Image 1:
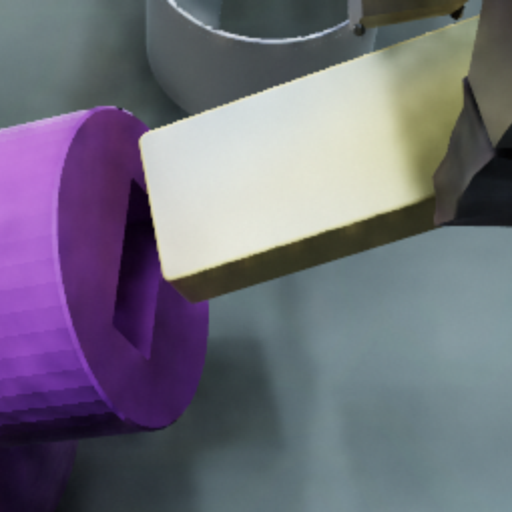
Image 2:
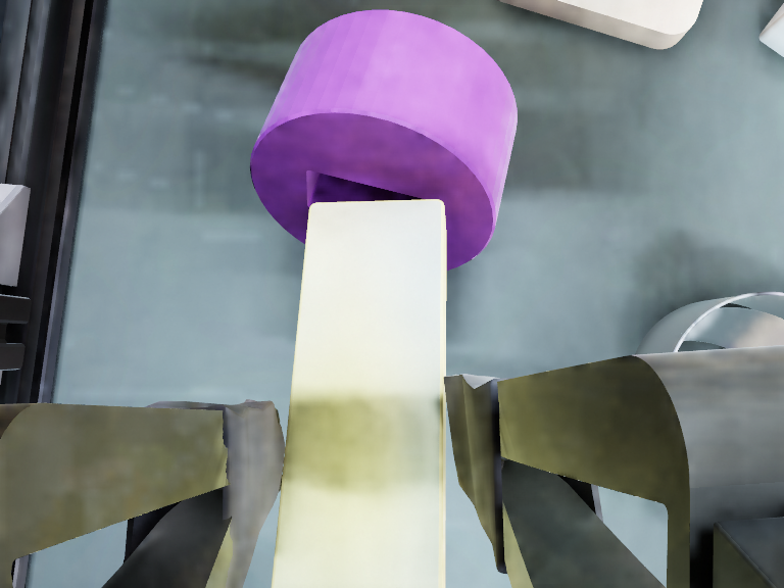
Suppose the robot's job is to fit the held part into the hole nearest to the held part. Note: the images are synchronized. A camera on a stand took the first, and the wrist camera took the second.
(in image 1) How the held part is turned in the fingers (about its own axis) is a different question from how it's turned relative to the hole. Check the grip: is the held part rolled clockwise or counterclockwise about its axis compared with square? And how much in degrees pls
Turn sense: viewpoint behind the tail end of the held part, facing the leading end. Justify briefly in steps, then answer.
Across its leading end, its midline runs from (149, 149) to (175, 295)
Square in the fingers, that would run from (152, 153) to (172, 292)
So it's rolled about 5° counterclockwise
=> Counterclockwise, 5°
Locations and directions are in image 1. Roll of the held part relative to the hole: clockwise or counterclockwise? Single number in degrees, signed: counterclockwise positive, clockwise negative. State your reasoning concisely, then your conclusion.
Across its leading end, its midline runs from (149, 149) to (175, 295)
Matched to the hole, that would run from (155, 157) to (170, 288)
So it's rolled about 10° counterclockwise
=> +10
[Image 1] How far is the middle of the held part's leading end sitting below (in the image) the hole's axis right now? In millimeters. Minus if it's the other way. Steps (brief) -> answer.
Leading end at (162, 221), hole at (140, 268)
Gap along the axis ≈ 7.0 mm
Pushed straight in, it lands at (122, 228)
Its miss has a component of 42.6 px toward the top of the picture
Scale that way ≈ 6.37 px/mm
Offset = 42.6 / 6.37 = 6.7 mm
=> -6.7
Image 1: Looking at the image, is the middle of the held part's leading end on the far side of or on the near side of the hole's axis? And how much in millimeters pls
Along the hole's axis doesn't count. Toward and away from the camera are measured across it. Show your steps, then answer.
Image 1: leading end at (162, 221), hole at (140, 268)
Image 2: leading end at (379, 215), hole at (370, 204)
Let g be the gap along the axis, d the offset away from image 1's camera, and s the offset downward in image 1
s ≈ -6.7 mm
In image 1 it looks 4.5 mm out along the axis: 0.9 g + 0.44 d + 0.01 s = 4.5
In image 2 it looks 2.3 mm across the axis (right is positive): 0.68 d - 0.74 s = 2.3
Solving: g = 7.0 mm, d = -3.9 mm
=> Near side, 3.9 mm
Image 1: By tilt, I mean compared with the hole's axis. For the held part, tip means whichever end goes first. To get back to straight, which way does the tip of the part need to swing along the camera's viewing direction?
Away from the camera
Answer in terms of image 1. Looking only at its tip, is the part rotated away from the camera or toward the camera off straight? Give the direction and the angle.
Toward the camera, 10°
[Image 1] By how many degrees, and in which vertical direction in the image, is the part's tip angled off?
8° down
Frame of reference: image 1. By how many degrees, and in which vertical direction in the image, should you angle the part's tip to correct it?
8° up
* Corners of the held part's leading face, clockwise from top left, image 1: (136, 134), (162, 164), (188, 307), (162, 282)
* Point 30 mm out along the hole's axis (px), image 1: (318, 238)
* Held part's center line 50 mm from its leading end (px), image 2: (366, 474)
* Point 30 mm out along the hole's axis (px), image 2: (329, 329)
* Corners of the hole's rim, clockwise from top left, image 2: (306, 169), (438, 202), (430, 237), (307, 206)
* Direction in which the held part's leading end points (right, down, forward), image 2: [0.04, -0.90, 0.44]
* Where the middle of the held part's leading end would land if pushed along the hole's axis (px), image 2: (388, 187)
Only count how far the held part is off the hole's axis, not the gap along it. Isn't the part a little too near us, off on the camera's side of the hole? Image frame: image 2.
Yes
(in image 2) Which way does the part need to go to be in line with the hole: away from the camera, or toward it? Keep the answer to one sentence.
It needs to go away from the camera.
